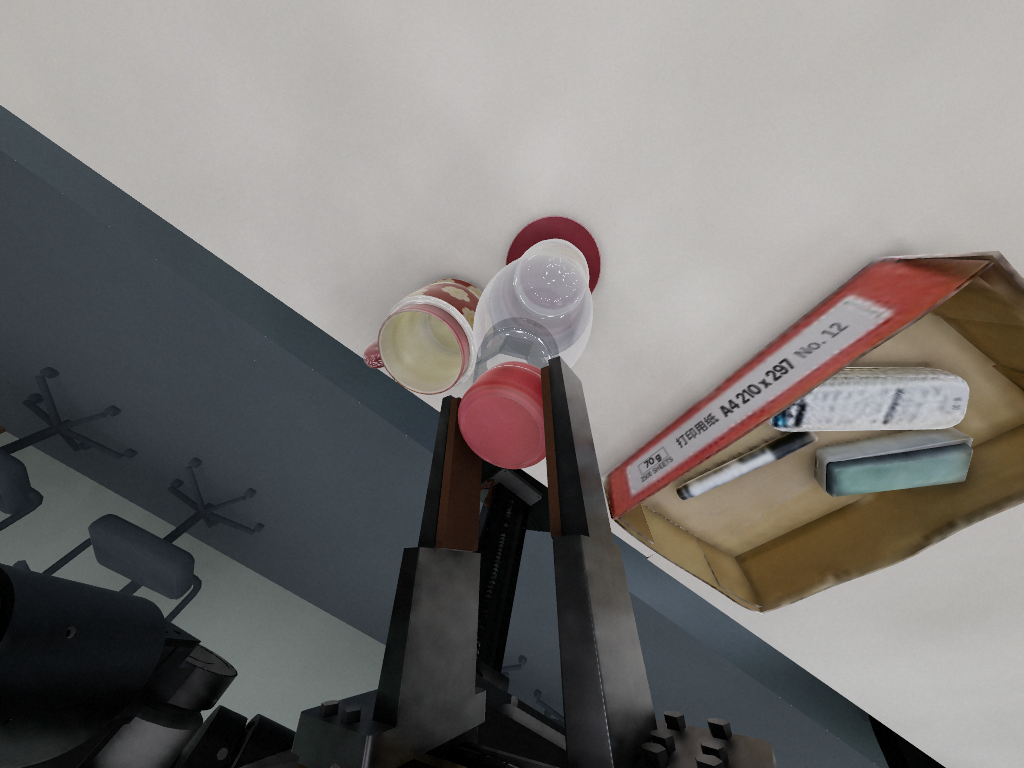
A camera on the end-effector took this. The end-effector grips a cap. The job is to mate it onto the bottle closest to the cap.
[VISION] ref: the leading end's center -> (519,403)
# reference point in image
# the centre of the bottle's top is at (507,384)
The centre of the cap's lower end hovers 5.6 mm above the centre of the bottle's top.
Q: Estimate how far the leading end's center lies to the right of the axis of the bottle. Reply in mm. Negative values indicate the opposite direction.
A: 6

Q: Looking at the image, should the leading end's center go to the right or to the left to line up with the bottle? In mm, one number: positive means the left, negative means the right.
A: 6

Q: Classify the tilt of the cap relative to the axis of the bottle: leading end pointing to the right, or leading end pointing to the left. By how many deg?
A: Right, 7.9°

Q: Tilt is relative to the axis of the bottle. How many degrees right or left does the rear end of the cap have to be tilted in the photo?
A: 7.9° right.

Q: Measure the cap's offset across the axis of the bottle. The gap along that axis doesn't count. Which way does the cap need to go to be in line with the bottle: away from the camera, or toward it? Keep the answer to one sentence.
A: It needs to go toward the camera.

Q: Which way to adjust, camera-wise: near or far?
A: Near.

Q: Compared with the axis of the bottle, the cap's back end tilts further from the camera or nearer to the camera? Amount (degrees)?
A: Nearer, 0.5°
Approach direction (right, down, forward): [0.19, -0.47, 0.86]
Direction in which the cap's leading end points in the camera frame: [0.31, -0.41, 0.85]
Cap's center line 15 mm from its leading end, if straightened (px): (510,429)
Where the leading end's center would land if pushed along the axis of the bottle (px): (521,395)
